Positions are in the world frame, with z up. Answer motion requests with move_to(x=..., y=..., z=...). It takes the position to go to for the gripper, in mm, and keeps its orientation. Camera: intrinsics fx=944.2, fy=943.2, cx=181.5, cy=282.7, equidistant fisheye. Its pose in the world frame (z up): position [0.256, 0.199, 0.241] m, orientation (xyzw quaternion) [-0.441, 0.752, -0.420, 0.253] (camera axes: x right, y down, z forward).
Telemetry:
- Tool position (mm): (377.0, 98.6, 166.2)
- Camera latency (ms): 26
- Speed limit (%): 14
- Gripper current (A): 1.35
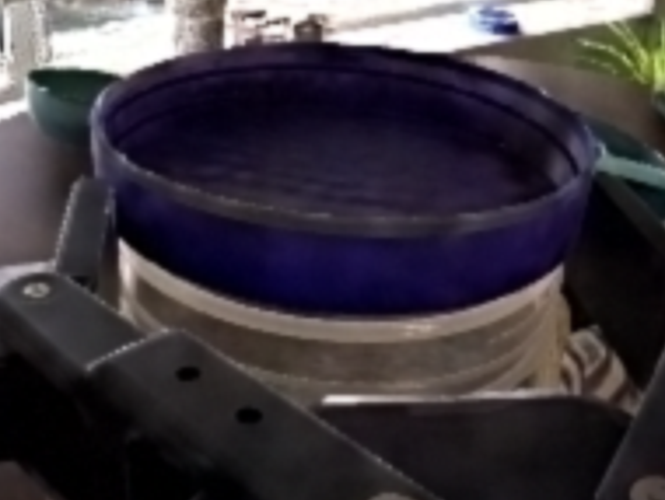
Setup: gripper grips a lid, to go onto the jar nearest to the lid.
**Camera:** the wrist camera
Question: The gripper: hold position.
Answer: move_to(x=377.0, y=98.6, z=166.2)
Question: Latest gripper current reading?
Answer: 1.35 A
